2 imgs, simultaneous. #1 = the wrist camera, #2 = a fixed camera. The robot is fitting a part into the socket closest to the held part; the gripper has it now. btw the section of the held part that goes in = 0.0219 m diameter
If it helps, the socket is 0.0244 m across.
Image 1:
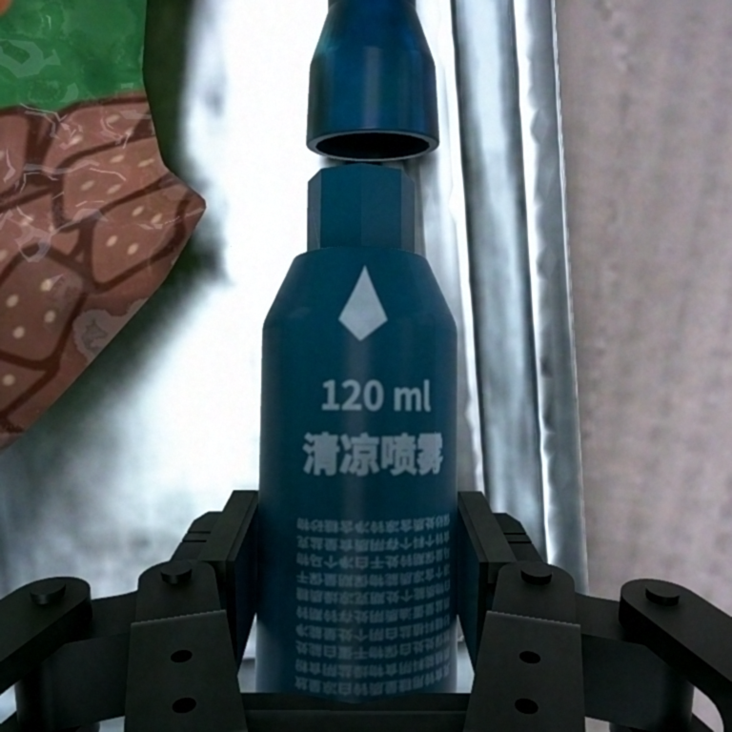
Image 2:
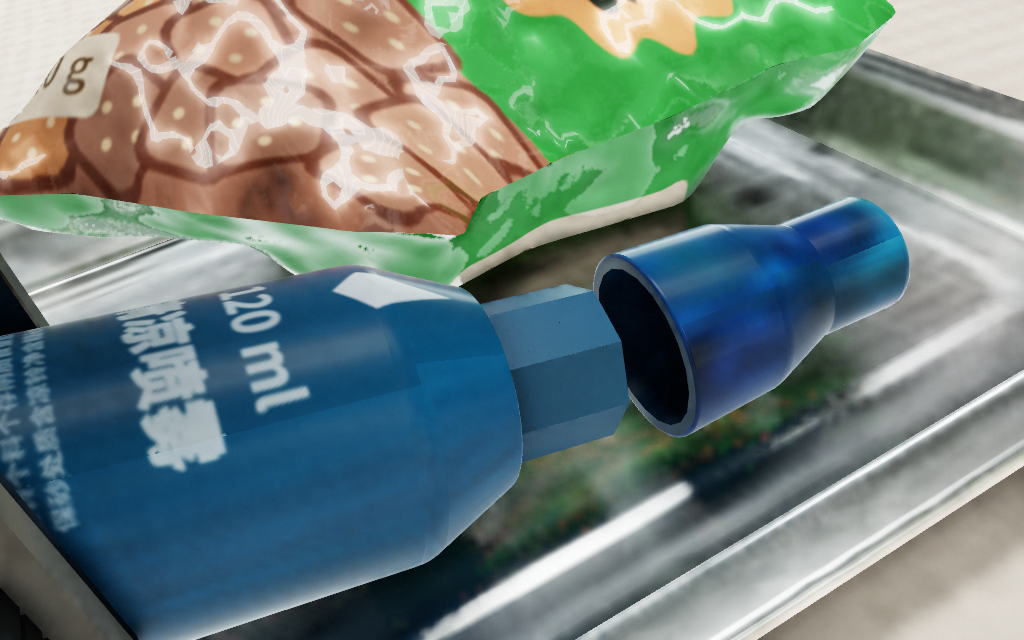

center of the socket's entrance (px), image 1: (372, 147)
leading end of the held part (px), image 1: (361, 182)
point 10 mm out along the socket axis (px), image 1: (372, 193)
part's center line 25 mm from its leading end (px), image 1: (359, 294)
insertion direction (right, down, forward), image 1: [-0.01, -1.00, -0.08]
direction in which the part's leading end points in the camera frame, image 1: [0.01, -1.00, 0.07]
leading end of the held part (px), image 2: (589, 358)
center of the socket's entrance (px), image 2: (641, 347)
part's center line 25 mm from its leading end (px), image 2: (432, 400)
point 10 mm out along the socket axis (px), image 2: (582, 372)
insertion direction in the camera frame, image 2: [0.89, -0.35, 0.28]
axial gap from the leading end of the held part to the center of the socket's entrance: 0.75 cm
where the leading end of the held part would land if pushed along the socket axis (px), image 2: (632, 340)
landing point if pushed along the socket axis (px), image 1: (360, 147)
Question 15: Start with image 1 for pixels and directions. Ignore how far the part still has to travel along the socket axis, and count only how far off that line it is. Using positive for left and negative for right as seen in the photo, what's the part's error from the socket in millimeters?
+2.6 mm
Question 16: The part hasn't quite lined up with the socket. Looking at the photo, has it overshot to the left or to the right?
It has overshot to the left.
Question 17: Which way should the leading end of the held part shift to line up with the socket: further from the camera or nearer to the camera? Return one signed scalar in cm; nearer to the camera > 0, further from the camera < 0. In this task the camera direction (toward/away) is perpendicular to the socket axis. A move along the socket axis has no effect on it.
+0.03
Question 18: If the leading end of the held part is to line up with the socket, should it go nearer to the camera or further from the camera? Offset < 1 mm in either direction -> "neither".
neither
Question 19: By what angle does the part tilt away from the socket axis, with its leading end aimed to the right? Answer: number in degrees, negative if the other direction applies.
+1
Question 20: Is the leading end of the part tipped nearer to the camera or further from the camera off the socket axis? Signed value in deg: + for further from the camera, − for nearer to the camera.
+9
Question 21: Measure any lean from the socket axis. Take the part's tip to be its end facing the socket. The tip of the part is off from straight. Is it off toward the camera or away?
away
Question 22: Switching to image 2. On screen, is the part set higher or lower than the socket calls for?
higher
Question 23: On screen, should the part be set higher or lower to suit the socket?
lower
